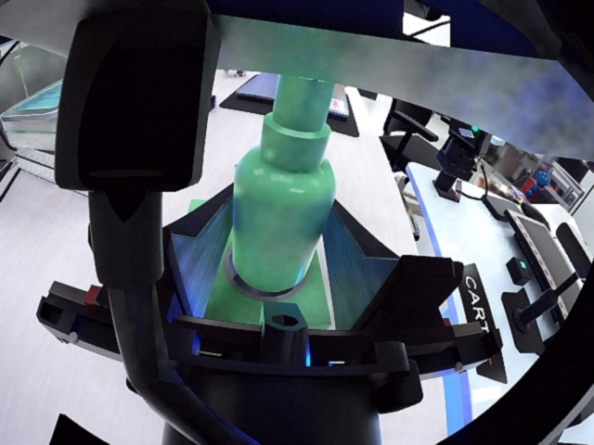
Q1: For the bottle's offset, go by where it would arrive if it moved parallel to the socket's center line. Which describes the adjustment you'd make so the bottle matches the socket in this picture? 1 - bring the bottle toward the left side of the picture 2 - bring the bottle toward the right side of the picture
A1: 1
